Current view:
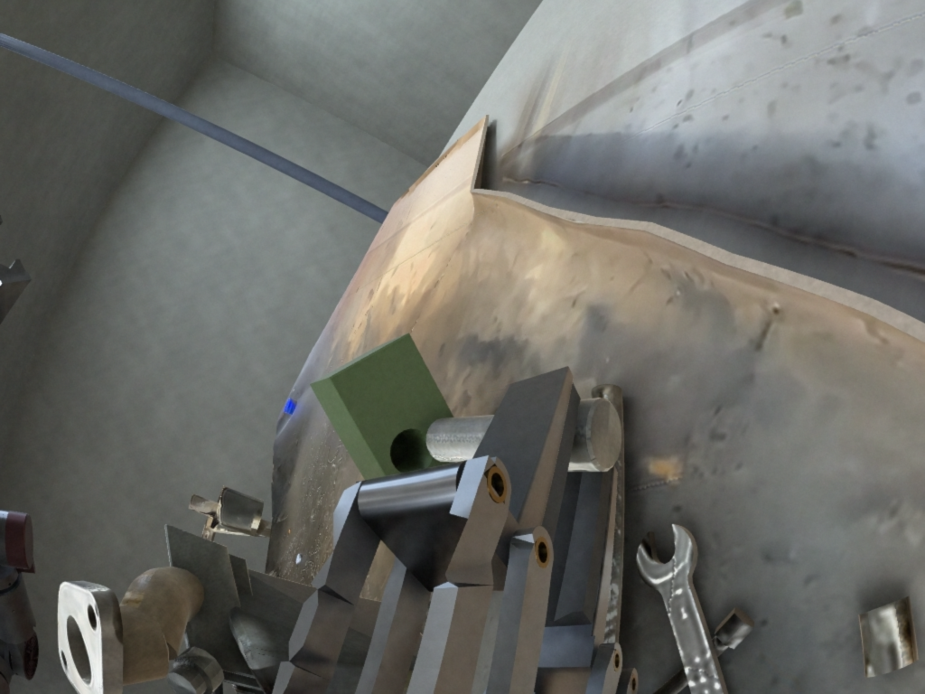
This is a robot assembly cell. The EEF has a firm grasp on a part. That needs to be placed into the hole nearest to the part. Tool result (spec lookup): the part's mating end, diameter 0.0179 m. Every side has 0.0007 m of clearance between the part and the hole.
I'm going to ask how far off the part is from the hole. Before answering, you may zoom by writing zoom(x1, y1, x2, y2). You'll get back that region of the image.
zoom(380, 360, 530, 510)
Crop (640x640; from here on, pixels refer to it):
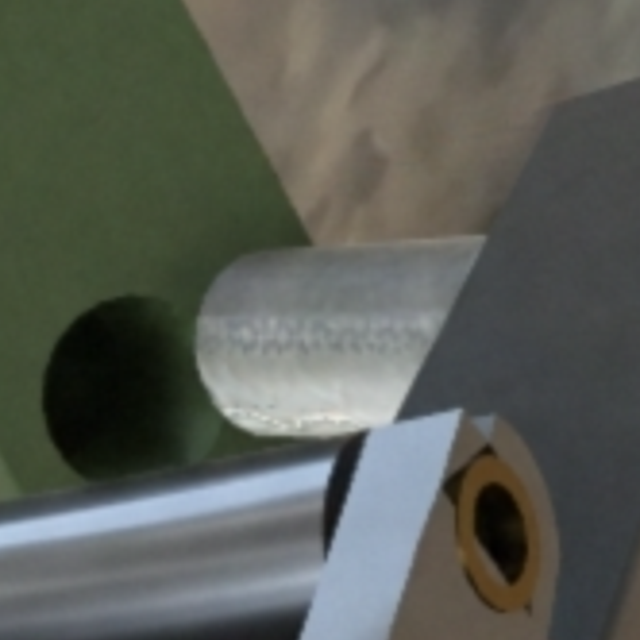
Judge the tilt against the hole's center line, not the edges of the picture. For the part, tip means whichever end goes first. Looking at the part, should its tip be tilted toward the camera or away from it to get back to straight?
away
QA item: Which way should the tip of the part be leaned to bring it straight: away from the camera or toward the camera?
The tip should be leaned 16° away from the camera.
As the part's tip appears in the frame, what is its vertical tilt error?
Tip tilted down
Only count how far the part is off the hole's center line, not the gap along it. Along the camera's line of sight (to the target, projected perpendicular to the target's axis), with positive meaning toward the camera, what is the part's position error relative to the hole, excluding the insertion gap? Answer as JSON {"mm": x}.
{"mm": -11}
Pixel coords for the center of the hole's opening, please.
(136, 394)
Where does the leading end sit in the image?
(262, 343)
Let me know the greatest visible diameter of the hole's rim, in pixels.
199
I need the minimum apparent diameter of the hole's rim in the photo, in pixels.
183
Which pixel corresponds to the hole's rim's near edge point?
(41, 382)
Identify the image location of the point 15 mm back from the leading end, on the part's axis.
(373, 341)
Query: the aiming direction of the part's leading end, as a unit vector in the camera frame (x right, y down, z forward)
[-0.71, 0.15, 0.69]
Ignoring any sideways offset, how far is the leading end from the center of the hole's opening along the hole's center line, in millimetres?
4 mm
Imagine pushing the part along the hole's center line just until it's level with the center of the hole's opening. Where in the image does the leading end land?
(245, 341)
